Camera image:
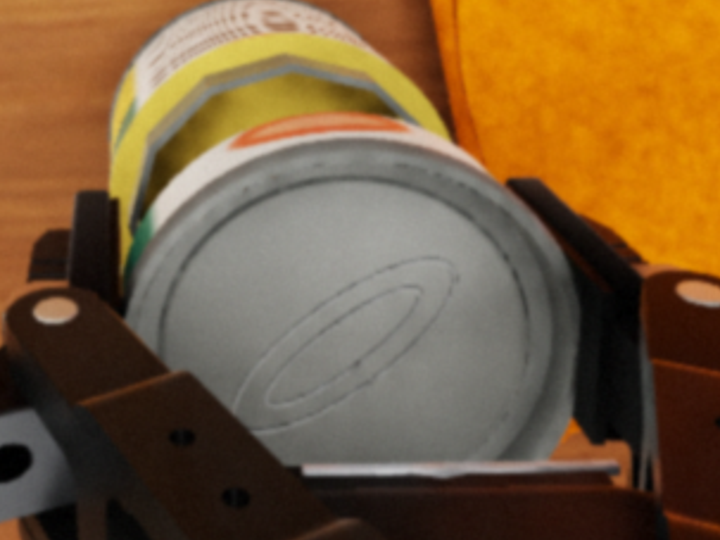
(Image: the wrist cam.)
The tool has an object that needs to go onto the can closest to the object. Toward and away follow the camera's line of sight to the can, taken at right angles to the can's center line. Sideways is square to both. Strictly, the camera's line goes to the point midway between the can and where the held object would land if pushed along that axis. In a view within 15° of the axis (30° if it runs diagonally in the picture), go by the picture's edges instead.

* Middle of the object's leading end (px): (327, 310)
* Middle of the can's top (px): (293, 224)
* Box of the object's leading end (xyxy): [119, 112, 539, 489]
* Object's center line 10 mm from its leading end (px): (342, 348)

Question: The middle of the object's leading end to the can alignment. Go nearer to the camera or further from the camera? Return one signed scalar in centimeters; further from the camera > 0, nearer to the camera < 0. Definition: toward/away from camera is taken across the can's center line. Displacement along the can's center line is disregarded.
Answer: -0.51

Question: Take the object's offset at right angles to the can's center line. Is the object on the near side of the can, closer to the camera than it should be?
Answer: No

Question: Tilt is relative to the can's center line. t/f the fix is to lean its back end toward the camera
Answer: true

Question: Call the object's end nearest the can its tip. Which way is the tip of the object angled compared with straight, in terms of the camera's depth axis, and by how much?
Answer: Toward the camera, 4°
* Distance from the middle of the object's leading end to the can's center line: 0.52 cm
